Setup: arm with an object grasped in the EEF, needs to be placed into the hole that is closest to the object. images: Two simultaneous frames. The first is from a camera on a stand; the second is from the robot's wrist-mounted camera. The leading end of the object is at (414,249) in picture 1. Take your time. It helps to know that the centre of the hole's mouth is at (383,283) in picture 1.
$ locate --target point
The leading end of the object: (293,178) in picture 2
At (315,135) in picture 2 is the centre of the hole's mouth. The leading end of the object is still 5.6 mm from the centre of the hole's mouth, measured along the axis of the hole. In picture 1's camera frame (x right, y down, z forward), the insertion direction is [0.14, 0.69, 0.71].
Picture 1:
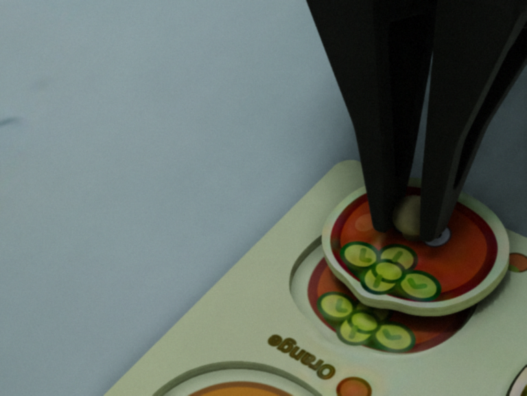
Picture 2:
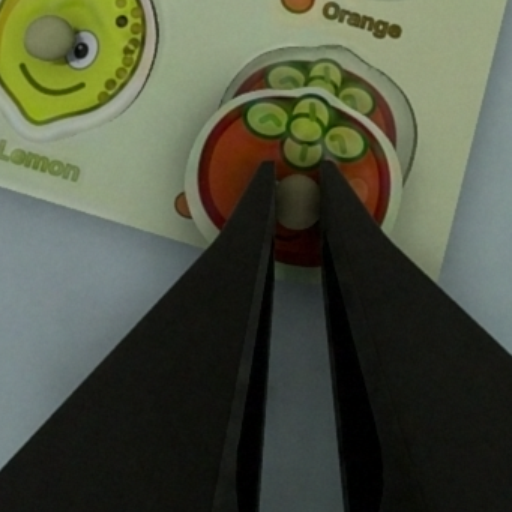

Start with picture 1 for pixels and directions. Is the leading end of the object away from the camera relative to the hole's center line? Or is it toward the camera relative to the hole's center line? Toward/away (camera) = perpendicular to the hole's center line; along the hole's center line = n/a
Away
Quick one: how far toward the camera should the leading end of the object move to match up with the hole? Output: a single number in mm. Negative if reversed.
7.0
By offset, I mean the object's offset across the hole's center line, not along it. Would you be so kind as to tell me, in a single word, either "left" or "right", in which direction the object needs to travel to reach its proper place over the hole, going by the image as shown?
left
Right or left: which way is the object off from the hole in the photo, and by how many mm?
Right, 9.7 mm
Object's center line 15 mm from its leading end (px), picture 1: (412,213)
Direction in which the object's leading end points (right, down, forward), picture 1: [0.13, 0.69, 0.72]
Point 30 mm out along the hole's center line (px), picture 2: (325,152)
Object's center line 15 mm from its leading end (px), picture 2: (293,192)
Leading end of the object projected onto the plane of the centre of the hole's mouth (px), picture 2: (292,173)
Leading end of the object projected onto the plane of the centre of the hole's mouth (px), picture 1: (415,262)
